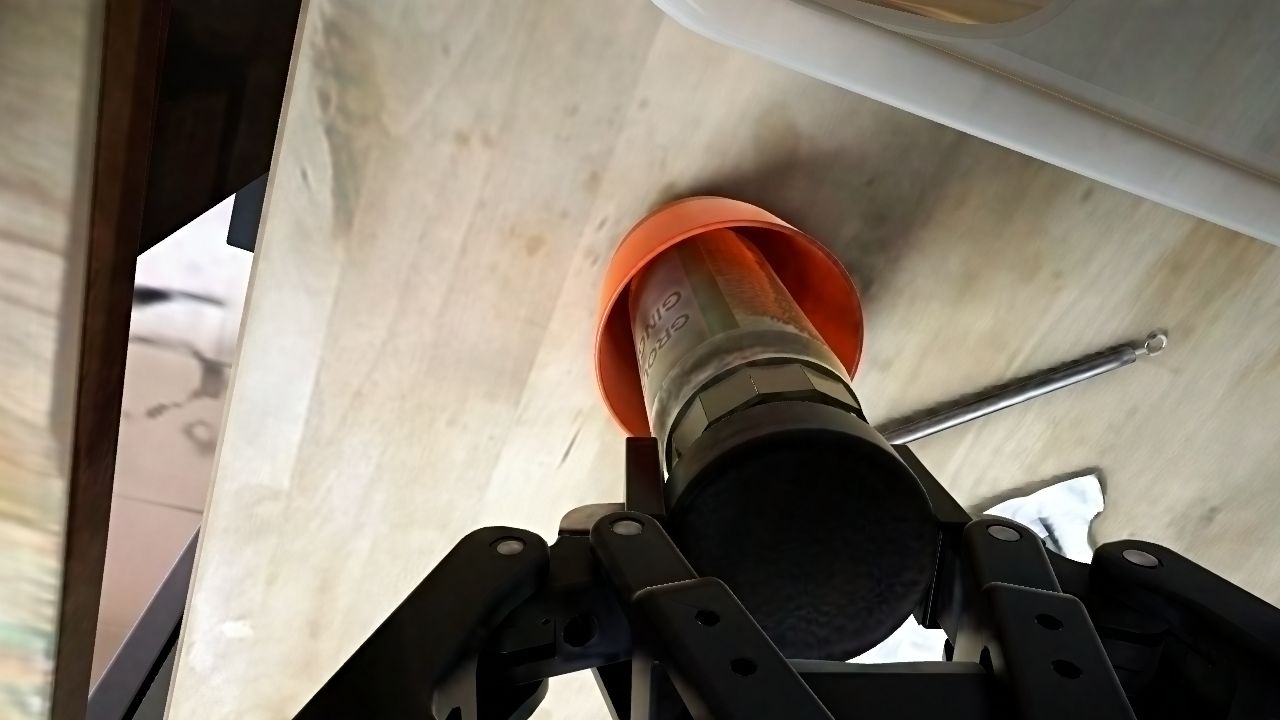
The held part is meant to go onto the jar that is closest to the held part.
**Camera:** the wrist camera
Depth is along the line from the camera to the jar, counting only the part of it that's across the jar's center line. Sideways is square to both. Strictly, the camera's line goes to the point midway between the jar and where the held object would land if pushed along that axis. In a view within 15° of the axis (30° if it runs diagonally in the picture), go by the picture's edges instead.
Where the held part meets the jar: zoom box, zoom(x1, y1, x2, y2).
zoom(460, 190, 890, 620)
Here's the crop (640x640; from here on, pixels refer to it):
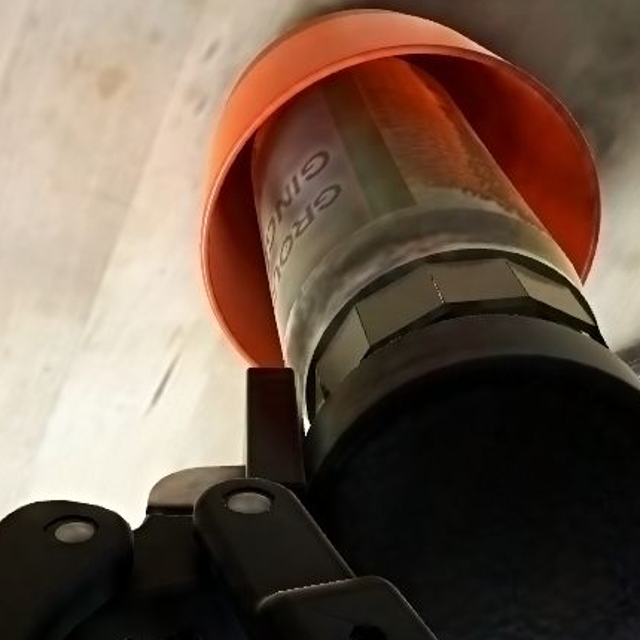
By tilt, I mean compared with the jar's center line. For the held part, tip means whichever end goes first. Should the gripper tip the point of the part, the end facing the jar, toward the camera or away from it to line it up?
Toward the camera
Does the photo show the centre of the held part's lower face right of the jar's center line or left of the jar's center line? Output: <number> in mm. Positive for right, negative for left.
-3
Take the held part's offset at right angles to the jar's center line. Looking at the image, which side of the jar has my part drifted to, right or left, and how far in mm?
Left, 3 mm
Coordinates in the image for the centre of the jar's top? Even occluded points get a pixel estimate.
[478, 431]
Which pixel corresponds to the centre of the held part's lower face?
[481, 487]
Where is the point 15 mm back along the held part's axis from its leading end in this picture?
[506, 550]
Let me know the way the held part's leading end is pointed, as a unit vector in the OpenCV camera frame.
[-0.02, -0.29, 0.96]
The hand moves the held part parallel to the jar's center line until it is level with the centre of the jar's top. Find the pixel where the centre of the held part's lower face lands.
[459, 439]
